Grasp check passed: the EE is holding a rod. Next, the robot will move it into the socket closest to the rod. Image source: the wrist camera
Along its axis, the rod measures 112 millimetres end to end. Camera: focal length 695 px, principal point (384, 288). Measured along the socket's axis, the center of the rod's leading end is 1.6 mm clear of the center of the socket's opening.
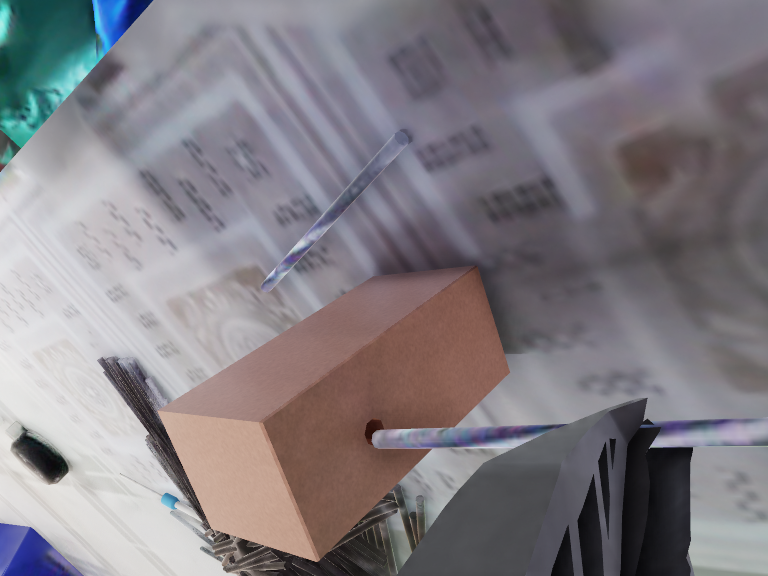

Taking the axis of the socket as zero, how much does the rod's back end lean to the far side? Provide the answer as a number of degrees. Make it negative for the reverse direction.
-2

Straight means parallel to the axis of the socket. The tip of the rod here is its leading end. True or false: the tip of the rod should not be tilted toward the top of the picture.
False
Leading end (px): (378, 439)
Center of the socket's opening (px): (374, 431)
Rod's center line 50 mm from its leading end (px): (548, 436)
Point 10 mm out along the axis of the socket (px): (403, 435)
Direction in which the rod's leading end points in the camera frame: [-0.71, 0.16, 0.69]
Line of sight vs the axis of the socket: 46°
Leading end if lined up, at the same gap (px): (379, 432)
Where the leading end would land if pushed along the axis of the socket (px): (373, 438)
